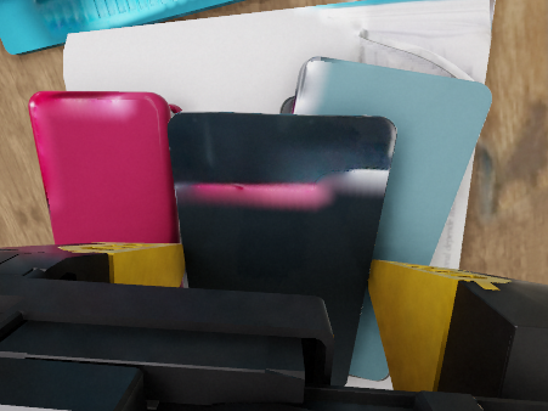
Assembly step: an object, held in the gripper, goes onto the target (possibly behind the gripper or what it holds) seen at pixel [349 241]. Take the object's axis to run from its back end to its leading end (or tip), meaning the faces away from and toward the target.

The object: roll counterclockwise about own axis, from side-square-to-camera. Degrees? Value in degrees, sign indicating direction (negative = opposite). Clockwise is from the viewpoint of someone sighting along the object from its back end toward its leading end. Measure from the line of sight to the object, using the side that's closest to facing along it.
1

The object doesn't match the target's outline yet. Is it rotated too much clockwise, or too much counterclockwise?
It's rotated too much counterclockwise.

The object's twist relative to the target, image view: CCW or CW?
CCW

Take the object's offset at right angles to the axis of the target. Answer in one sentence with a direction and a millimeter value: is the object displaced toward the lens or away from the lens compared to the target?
It is displaced 12.8 mm away from the lens.

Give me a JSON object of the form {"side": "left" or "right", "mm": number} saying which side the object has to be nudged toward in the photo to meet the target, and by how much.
{"side": "right", "mm": 33.5}

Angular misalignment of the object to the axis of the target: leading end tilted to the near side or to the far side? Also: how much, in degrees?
10° to the near side

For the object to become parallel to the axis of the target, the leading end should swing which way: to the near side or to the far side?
Far side

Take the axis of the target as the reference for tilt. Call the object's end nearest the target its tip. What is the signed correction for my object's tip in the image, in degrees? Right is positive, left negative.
5°

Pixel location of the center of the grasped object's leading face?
(275, 278)

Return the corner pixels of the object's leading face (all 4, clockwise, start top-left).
(165, 109), (399, 115), (345, 385), (202, 375)

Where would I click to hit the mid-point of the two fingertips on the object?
(276, 268)

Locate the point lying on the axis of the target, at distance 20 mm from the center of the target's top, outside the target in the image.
(354, 264)

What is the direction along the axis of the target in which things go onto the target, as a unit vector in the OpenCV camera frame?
[0.16, -0.26, 0.95]

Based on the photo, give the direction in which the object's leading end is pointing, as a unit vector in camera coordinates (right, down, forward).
[0.06, -0.41, 0.91]

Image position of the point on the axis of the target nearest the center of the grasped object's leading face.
(353, 258)

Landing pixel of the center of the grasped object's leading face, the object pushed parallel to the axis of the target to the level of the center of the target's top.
(279, 260)

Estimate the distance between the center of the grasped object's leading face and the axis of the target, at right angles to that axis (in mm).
35.9
